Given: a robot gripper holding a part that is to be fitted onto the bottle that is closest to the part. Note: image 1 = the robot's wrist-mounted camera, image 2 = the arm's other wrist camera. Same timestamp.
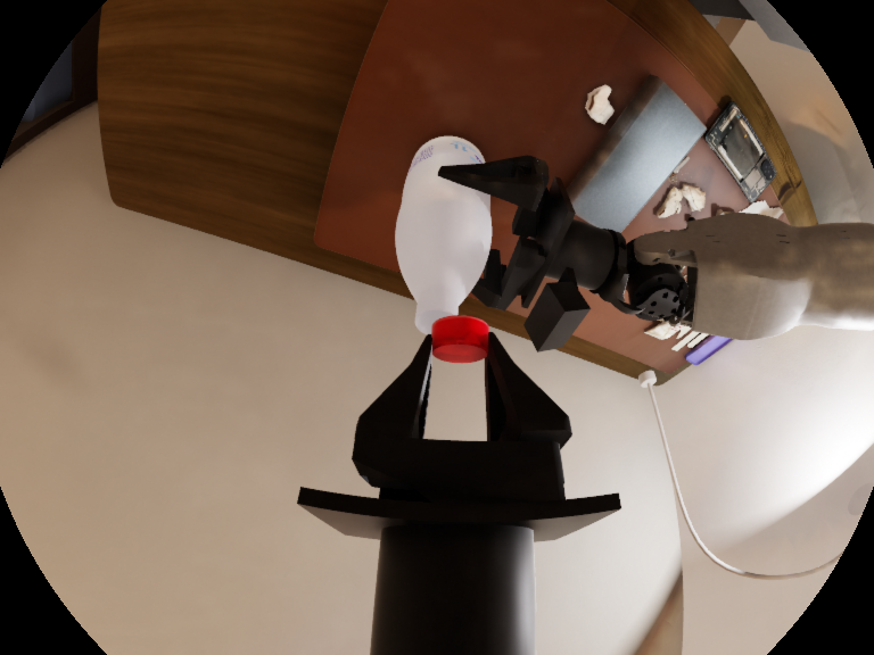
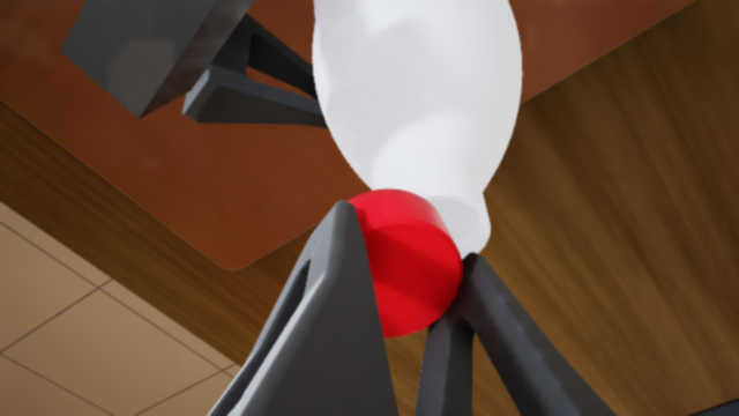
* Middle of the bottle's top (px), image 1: (436, 323)
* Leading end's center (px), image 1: (460, 327)
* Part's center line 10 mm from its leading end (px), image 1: (459, 344)
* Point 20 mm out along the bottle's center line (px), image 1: (433, 351)
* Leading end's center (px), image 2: (383, 247)
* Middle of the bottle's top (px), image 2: (440, 233)
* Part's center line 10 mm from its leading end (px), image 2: (390, 270)
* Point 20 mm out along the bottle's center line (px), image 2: (450, 293)
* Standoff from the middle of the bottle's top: 7.1 mm
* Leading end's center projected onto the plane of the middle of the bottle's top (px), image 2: (382, 228)
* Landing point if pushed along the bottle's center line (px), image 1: (460, 318)

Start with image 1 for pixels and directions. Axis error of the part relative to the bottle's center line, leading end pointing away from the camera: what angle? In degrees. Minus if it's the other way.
-15.0

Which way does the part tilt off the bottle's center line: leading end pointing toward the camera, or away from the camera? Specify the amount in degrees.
Toward, 15.0°

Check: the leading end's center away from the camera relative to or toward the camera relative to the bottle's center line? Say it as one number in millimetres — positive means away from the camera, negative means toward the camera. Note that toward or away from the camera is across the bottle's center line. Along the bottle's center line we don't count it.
-5.6

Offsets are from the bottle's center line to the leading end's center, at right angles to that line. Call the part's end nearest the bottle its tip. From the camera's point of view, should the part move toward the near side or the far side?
Toward the far side.

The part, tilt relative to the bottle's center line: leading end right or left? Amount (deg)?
Left, 0.3°
